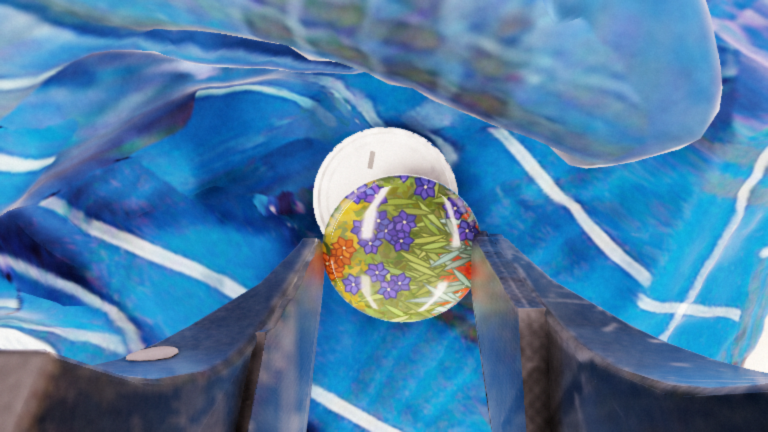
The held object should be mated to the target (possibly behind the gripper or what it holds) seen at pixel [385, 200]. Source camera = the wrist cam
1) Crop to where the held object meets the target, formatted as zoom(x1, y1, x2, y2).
zoom(270, 22, 680, 432)
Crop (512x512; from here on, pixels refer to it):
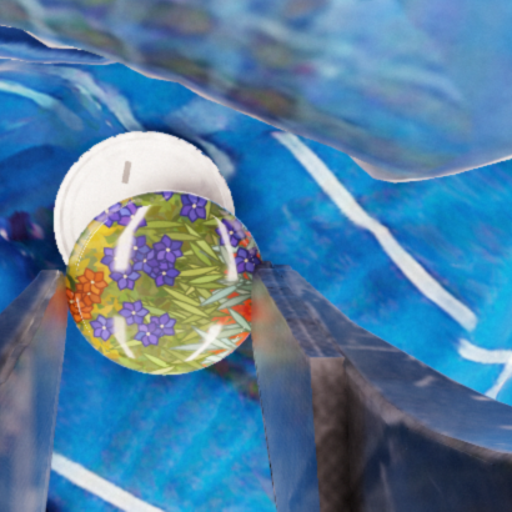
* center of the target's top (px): (143, 223)
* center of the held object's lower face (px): (165, 284)
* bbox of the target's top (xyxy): [53, 131, 234, 310]
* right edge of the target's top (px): (236, 224)
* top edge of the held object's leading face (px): (165, 189)
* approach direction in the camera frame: [0.05, -0.20, 0.98]
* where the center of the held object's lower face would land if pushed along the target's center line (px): (165, 274)

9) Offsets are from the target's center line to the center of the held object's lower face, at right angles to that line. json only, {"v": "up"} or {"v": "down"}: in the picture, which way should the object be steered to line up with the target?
{"v": "up"}

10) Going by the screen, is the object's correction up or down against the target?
The correction is up on the screen.

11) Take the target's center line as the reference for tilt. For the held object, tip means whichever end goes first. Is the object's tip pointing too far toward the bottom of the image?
No

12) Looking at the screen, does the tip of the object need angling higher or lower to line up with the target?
Lower
